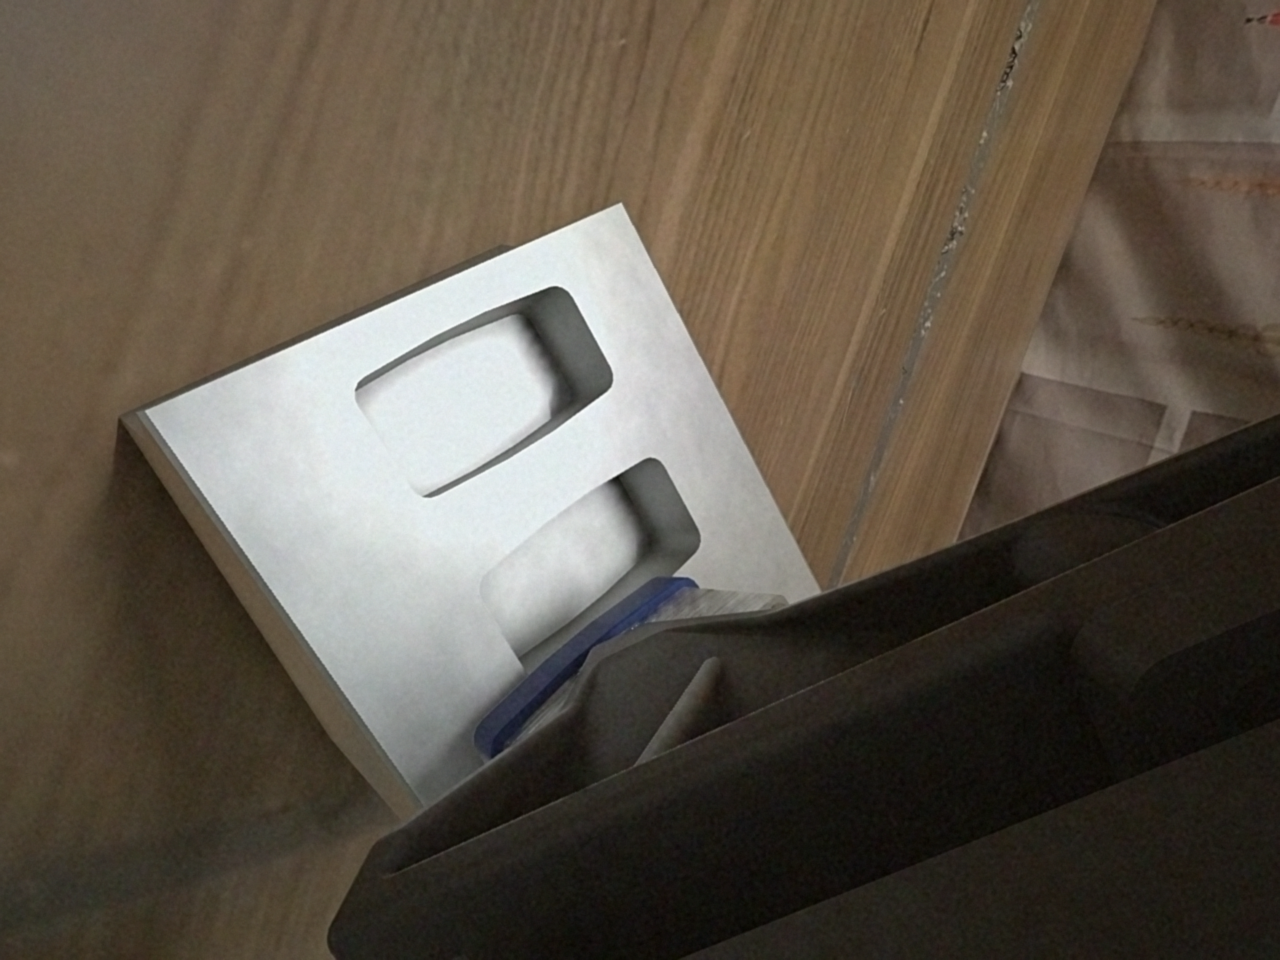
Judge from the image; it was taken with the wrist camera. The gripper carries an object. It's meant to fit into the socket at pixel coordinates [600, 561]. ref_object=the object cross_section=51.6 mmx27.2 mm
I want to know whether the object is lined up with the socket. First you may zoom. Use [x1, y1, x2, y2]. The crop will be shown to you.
[110, 200, 870, 960]
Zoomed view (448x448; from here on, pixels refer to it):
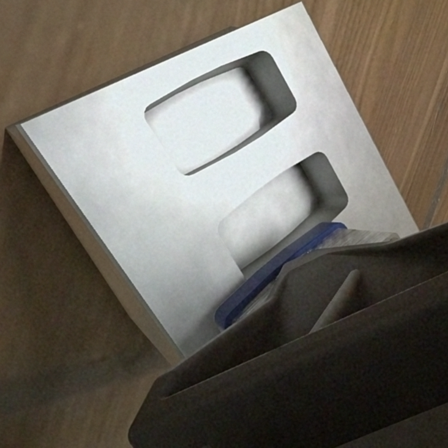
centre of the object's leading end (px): (288, 289)
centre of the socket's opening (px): (289, 212)
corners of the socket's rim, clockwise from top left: (210, 222), (320, 145), (352, 205), (253, 290)
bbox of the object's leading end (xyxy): [205, 214, 355, 375]
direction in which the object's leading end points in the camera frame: [-0.52, 0.08, 0.85]
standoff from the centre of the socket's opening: 6.0 mm
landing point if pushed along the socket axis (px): (280, 287)
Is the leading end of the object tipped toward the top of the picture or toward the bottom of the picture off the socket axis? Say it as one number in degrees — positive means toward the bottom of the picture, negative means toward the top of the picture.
-1
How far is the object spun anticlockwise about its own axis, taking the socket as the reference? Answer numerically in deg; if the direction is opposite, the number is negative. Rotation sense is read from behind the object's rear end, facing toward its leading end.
0
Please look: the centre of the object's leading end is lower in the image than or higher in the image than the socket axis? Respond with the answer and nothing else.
lower
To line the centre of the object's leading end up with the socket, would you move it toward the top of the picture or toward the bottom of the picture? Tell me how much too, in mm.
up, 26.4 mm
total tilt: 1°
